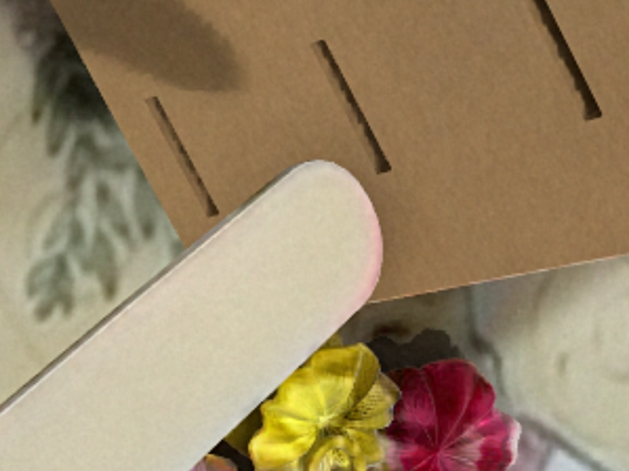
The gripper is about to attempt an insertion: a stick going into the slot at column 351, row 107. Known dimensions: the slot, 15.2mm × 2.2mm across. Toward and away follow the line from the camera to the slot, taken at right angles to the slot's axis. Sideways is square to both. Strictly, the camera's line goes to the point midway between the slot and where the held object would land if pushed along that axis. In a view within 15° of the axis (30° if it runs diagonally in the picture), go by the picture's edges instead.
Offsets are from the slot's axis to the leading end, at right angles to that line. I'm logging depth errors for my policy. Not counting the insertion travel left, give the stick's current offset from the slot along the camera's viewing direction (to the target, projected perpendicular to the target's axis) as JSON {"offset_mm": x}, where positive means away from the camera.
{"offset_mm": -5}
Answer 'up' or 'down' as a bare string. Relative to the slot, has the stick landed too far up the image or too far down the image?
down
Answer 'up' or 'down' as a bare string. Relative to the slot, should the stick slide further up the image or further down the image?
up
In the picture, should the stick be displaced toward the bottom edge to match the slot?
No
